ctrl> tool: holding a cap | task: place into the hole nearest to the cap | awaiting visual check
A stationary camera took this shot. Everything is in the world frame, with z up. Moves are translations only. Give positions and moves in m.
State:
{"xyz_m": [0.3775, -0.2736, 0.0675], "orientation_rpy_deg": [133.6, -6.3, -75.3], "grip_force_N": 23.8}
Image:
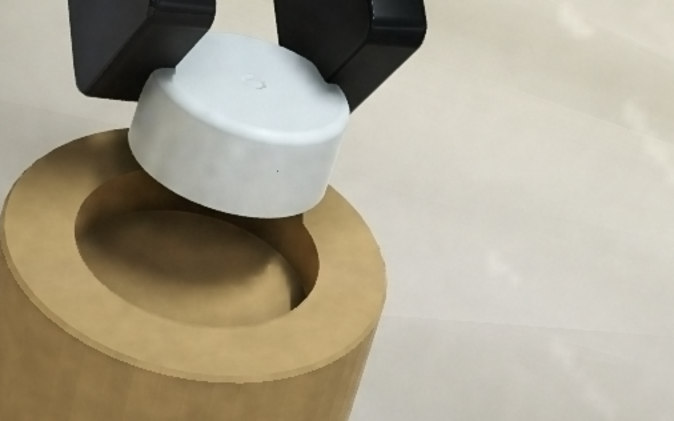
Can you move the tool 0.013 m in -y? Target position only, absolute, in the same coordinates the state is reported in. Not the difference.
[0.3775, -0.2866, 0.0675]
